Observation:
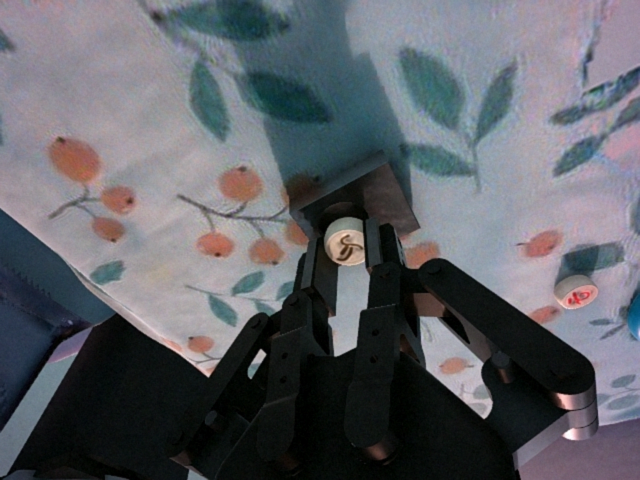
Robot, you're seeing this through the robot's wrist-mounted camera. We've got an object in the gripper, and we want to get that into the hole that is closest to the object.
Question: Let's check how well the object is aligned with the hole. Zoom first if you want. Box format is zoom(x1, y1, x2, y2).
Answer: zoom(270, 180, 380, 290)
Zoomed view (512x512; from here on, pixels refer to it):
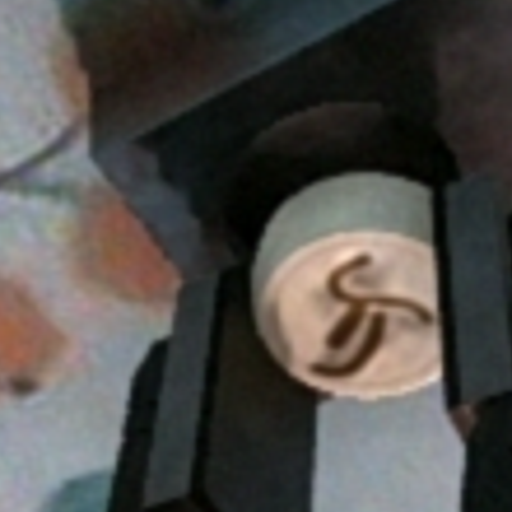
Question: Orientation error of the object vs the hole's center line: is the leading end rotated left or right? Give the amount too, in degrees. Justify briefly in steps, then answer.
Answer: Leading end at (366, 259)
10 mm back along its center line: (366, 315)
If it were straight, that would be at (378, 313)
The difference has a component of 12.6 px left
At about 9.26 px/mm, that's 12.6 / 9.26 = 1.4 mm
Its tail end leans asin(1.4 / 10) = 8° that way, so its leading end points right
Final answer: 8° right
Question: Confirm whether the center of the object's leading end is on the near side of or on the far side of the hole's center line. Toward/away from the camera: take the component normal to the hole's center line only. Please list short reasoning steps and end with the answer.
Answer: Leading end at (366, 259), hole at (342, 207)
Gap along the axis ≈ 4.0 mm
Pushed straight in, it lands at (361, 239)
Its miss has a component of 35.2 px to the far side
Scale that way ≈ 7.12 px/mm
Offset = 35.2 / 7.12 = 4.9 mm
Final answer: far side
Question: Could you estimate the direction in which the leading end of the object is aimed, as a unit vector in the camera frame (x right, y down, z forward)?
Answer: [0.07, -0.61, 0.79]
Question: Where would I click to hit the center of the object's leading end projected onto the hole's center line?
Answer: (347, 227)
